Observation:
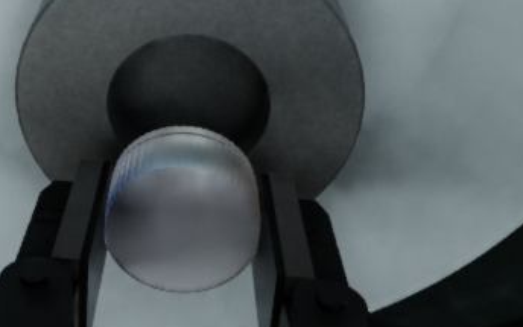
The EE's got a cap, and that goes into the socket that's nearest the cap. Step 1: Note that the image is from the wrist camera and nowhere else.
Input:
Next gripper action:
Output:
Shift the cap 18.8 mm nearer to the camera. Then push it straight in.
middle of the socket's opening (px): x=188, y=107
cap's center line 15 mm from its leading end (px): x=181, y=230
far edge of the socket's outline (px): x=185, y=174
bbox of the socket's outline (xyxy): [106, 34, 269, 174]
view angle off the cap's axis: 37 degrees
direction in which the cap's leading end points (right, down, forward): [0.05, -0.43, 0.90]
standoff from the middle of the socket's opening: 2.9 mm
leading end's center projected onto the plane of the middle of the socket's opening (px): x=183, y=177
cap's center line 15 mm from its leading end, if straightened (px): x=181, y=229
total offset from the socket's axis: 18.8 mm
